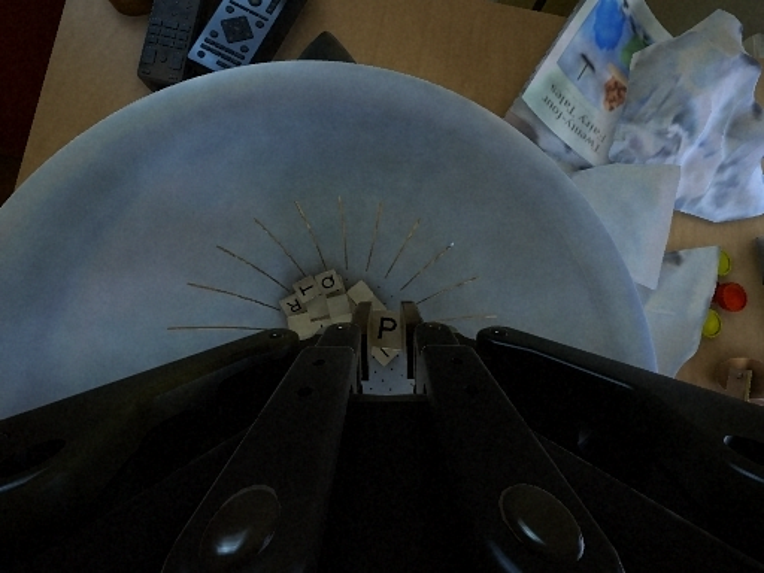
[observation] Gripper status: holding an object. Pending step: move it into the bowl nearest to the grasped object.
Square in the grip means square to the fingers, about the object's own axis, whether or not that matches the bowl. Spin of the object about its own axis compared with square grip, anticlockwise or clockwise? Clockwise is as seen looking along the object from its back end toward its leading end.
Clockwise
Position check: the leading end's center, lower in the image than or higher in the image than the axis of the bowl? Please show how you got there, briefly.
Leading end at (388, 330), bowl at (342, 356)
Gap along the axis ≈ 29.9 mm
Pushed straight in, it lands at (383, 326)
Its miss has a component of 29.7 px toward the top of the picture
Scale that way ≈ 1.59 px/mm
Offset = 29.7 / 1.59 = 18.7 mm
Final answer: Higher
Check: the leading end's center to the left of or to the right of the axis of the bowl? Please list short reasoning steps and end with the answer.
Leading end at (388, 330), bowl at (342, 356)
Gap along the axis ≈ 29.9 mm
Pushed straight in, it lands at (383, 326)
Its miss has a component of 40.5 px to the right
Scale that way ≈ 1.57 px/mm
Offset = 40.5 / 1.57 = 25.8 mm
Final answer: Right
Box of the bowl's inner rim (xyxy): [162, 196, 500, 537]
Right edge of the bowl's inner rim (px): (503, 354)
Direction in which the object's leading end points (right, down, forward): [0.02, 0.34, 0.94]
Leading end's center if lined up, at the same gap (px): (337, 368)
